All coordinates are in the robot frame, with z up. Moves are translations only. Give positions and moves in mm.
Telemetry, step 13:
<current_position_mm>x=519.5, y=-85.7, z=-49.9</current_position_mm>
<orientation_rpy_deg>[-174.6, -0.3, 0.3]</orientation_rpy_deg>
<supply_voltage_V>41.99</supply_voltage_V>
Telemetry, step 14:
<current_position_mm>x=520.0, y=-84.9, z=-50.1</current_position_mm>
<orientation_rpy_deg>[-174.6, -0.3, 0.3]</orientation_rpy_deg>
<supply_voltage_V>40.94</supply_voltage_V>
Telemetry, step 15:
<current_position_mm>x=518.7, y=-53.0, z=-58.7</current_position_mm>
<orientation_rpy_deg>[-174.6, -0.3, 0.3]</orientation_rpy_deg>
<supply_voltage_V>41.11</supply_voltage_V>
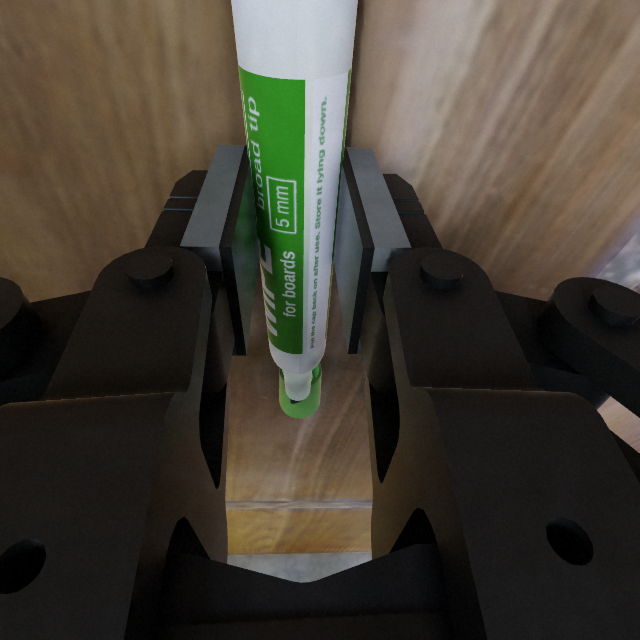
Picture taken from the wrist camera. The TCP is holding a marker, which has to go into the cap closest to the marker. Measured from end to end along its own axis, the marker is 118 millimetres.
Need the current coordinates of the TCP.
x=518.7, y=-53.0, z=-58.7
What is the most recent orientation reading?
[-174.6, -0.3, 0.3]
